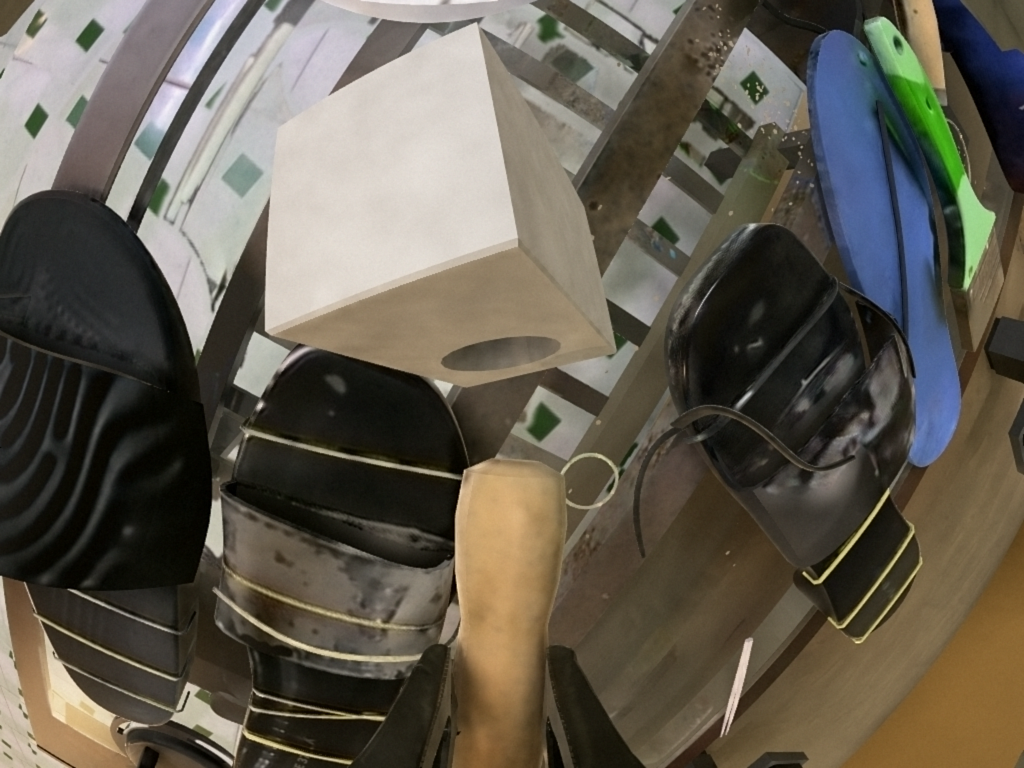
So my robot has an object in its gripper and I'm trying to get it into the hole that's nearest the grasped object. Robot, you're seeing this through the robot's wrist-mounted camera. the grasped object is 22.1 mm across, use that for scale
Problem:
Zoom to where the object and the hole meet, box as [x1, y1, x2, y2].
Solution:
[300, 198, 870, 768]
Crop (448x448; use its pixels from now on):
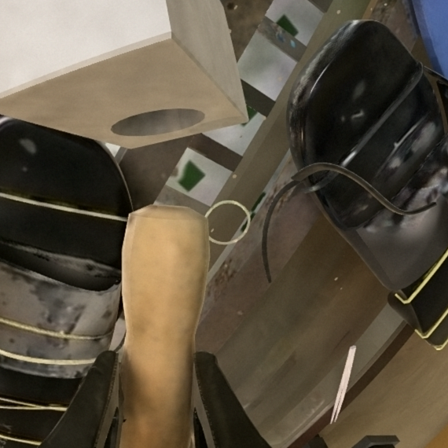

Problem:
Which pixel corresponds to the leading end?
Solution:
[169, 206]

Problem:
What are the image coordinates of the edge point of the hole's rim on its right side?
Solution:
[205, 116]

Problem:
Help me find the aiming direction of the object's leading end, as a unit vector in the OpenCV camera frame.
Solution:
[0.06, -0.99, 0.10]

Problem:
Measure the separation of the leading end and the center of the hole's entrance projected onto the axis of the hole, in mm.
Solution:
20.6 mm

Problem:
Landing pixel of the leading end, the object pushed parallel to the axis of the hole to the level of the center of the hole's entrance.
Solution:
[157, 127]

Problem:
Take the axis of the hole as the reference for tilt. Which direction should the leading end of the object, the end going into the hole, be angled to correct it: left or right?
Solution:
left

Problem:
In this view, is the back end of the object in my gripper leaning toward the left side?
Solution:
Yes

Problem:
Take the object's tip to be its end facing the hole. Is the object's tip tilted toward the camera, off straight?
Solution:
Yes.

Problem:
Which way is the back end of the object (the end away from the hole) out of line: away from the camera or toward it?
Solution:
Away from the camera

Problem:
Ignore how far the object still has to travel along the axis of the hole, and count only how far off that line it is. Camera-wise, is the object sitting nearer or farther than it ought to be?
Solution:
farther

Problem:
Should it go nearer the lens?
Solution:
Yes
